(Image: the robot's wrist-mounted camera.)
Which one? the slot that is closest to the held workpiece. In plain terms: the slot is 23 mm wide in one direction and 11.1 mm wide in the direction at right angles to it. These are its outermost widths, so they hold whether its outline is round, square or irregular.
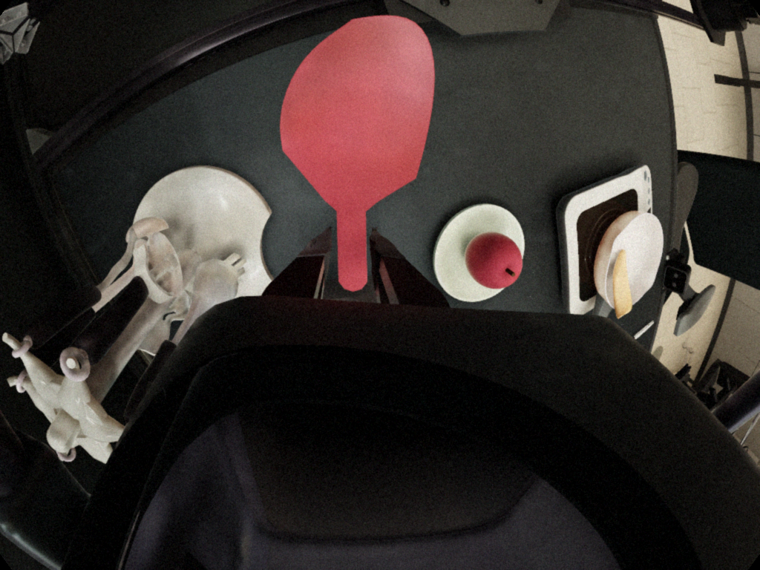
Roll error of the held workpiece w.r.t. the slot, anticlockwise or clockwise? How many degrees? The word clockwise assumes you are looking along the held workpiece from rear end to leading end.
9 degrees clockwise
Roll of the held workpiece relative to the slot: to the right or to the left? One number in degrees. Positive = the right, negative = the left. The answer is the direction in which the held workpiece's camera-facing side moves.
-9
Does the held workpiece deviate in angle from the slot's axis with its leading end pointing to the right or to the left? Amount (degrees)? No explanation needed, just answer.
1 degree left
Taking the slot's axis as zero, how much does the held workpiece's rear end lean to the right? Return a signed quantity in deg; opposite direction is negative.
1
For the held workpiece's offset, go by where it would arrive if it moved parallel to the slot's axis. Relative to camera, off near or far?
Far
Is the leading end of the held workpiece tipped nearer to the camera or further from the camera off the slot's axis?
Further
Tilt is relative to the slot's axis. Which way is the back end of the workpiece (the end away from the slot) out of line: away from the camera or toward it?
Toward it
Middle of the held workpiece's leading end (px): (352, 287)
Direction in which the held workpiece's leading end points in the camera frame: [-0.10, 0.57, 0.82]
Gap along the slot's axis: 11.1 mm
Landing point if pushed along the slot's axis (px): (351, 297)
